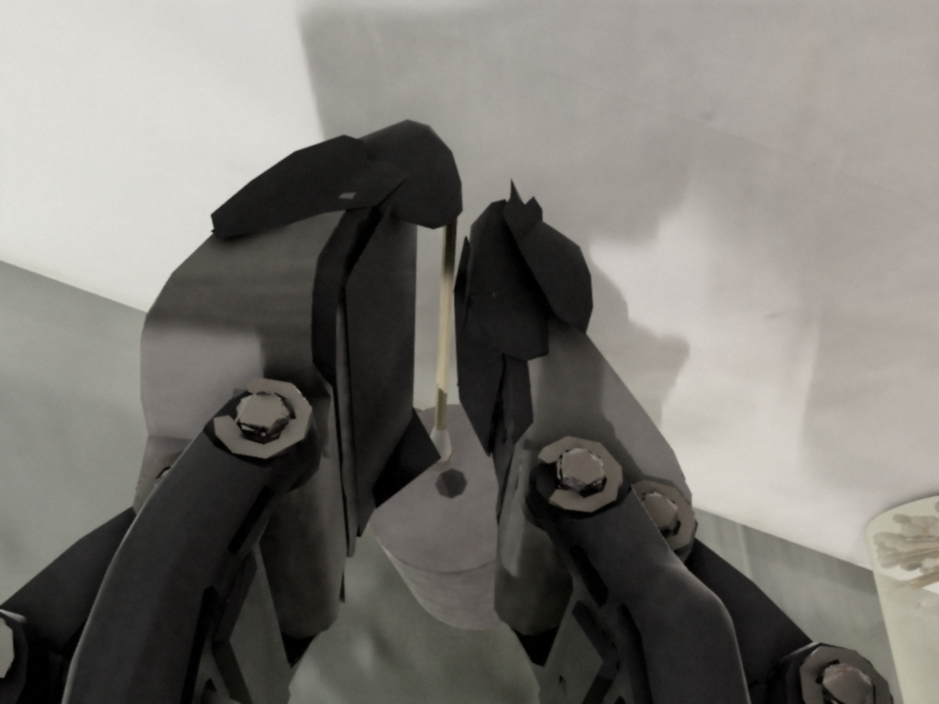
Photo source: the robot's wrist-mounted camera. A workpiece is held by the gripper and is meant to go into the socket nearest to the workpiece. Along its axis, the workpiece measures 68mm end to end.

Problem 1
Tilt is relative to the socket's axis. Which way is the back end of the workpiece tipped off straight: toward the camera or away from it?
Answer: The back end is tipped away from the camera.
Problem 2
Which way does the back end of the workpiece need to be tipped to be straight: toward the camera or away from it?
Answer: The back end needs to be tipped toward the camera.
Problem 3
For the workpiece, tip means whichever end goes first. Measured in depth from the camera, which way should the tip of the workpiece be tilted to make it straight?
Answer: Away from the camera
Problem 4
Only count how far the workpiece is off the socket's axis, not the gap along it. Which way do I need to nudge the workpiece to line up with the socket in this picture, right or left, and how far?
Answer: Right, 1.3 mm
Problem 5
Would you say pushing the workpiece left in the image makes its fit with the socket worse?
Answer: Yes
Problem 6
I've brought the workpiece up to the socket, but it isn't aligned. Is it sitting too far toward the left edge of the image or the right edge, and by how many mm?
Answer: The left edge, 1.3 mm
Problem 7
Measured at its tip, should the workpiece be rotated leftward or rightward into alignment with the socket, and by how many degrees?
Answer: Rightward, 14°
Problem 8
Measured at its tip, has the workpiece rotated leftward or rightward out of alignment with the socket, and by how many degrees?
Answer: Leftward, 14°
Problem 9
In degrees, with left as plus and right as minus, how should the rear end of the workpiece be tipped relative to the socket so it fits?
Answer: +14°
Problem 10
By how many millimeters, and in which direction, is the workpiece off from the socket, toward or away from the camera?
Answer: 2.9 mm toward the camera
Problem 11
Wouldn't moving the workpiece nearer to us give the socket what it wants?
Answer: No
